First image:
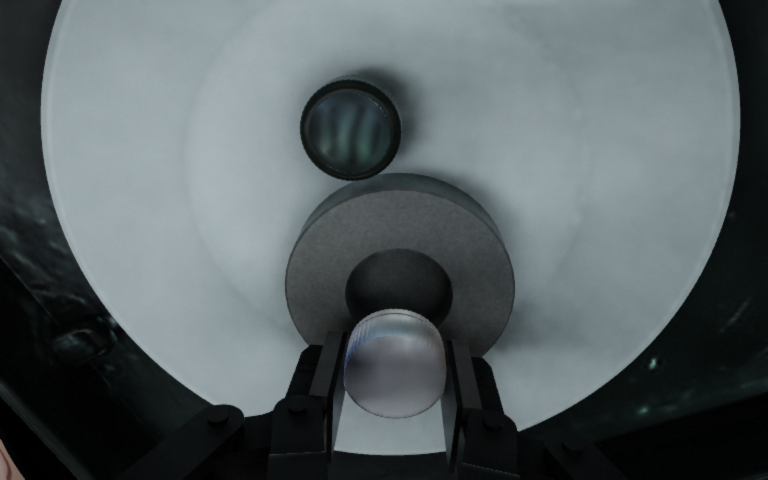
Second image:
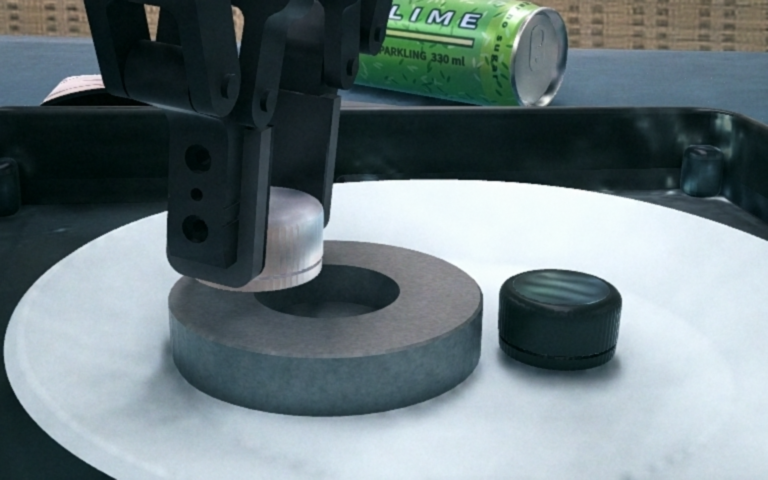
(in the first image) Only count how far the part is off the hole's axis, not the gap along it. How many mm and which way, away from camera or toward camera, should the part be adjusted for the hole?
18.8 mm toward the camera.
